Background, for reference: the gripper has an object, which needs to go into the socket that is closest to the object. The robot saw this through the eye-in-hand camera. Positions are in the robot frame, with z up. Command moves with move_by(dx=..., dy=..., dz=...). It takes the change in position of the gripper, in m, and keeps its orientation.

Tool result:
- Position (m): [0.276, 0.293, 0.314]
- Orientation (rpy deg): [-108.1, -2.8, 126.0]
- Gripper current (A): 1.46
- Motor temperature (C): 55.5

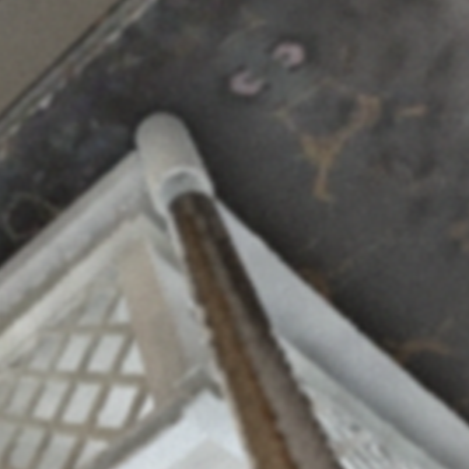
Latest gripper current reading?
1.46 A
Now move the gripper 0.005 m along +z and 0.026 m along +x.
move_by(dx=0.026, dy=0.000, dz=0.005)
